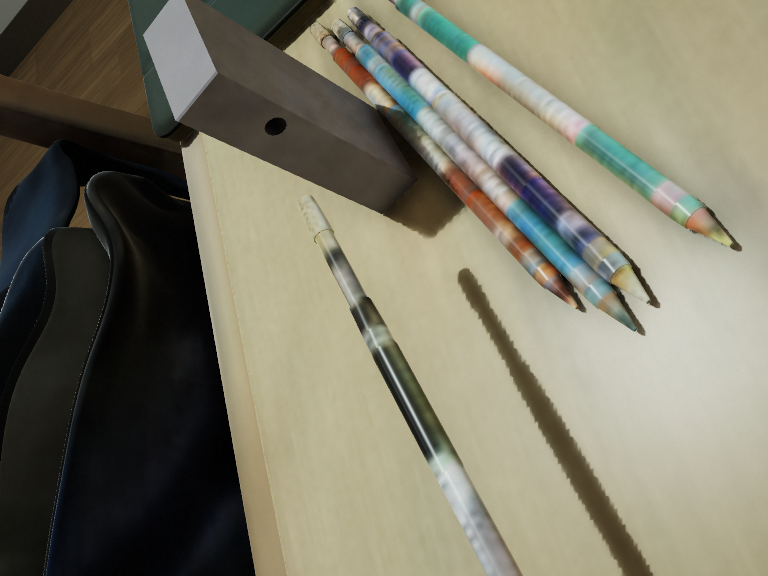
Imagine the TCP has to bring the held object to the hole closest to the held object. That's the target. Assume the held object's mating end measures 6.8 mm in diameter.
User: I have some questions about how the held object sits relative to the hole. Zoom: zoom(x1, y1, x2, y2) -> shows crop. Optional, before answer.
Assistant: zoom(210, 110, 410, 310)
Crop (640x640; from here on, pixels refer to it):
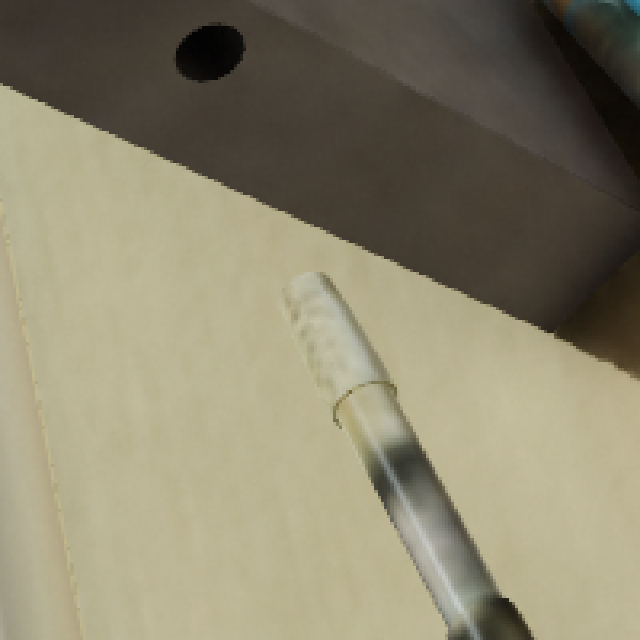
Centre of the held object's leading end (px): x=303, y=288
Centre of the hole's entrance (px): x=210, y=53
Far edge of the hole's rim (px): x=221, y=77
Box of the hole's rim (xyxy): [175, 23, 244, 81]
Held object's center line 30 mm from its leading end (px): x=428, y=523
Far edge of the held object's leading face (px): x=310, y=304
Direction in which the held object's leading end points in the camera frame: [-0.43, -0.77, 0.47]
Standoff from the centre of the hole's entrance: 27.1 mm
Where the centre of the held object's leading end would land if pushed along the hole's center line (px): x=215, y=105

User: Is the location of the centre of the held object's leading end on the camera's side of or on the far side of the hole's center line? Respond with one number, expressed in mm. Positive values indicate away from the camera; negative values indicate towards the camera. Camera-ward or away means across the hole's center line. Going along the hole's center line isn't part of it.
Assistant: +6.9

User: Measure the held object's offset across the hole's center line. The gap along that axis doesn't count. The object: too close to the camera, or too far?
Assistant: Too far

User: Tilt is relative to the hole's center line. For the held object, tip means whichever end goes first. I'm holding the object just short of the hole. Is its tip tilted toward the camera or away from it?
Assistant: Toward the camera.

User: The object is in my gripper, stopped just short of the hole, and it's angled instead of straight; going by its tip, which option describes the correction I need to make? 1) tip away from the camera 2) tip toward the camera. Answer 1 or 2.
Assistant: 1

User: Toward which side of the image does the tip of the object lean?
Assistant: Left

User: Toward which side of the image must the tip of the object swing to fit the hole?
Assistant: Right
